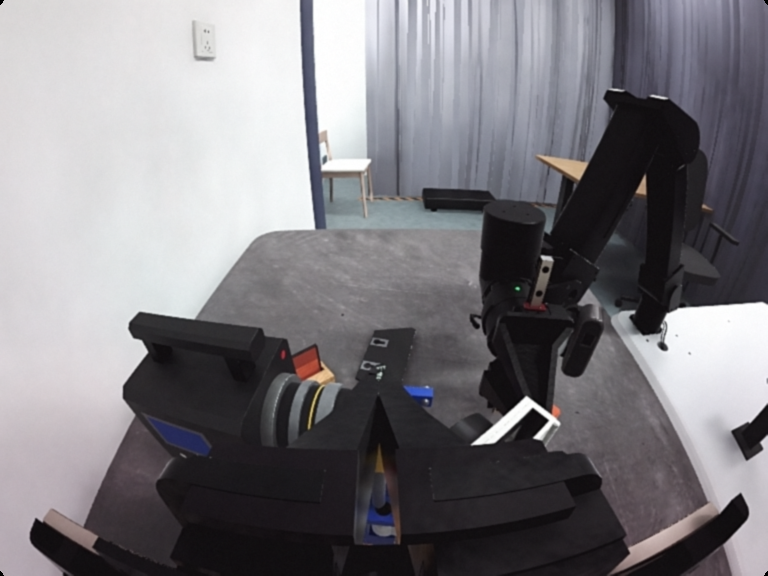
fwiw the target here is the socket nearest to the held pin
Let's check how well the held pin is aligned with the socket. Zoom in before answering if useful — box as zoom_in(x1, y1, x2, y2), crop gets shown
zoom_in(310, 450, 410, 550)
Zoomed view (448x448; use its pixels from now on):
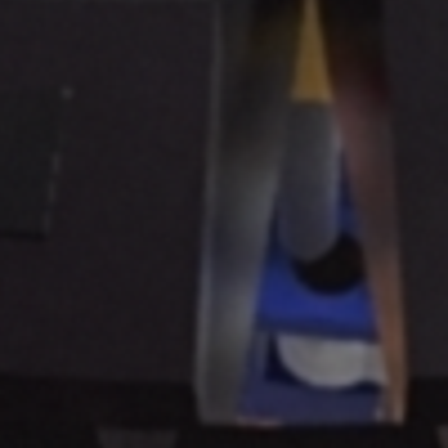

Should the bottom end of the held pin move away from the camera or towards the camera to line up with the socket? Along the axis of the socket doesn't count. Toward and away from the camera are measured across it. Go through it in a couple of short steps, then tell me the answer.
Lower end at [308, 248], socket at [329, 262]
Gap along the axis ≈ 0.9 mm
Pushed straight in, it lands at [308, 250]
Its miss has a component of 13.3 px away from the camera
Scale that way ≈ 7.24 px/mm
Offset = 13.3 / 7.24 = 1.8 mm
Answer: Towards

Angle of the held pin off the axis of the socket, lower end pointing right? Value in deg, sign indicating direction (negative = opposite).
-1

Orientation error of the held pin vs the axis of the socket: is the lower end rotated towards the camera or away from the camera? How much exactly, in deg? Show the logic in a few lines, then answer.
If it were straight, the held pin would be seen about 18° from end-on
It's seen about 24° from end-on
Its upper end leans 24 - 18 = 6° away from the camera, so its lower end points towards the camera
Answer: Towards, 6°

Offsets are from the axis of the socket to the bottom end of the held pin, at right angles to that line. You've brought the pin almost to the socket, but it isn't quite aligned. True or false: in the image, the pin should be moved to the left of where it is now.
False

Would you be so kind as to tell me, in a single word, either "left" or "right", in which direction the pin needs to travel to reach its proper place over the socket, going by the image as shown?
right

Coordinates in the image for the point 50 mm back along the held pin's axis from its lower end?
[304, 46]

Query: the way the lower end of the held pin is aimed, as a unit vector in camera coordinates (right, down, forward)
[-0.01, 0.88, 0.47]

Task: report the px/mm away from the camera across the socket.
7.3

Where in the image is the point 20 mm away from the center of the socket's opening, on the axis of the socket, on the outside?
[327, 211]

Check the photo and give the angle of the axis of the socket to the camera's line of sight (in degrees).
18°

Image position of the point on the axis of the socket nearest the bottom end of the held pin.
[329, 260]

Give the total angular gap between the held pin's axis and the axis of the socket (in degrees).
6°
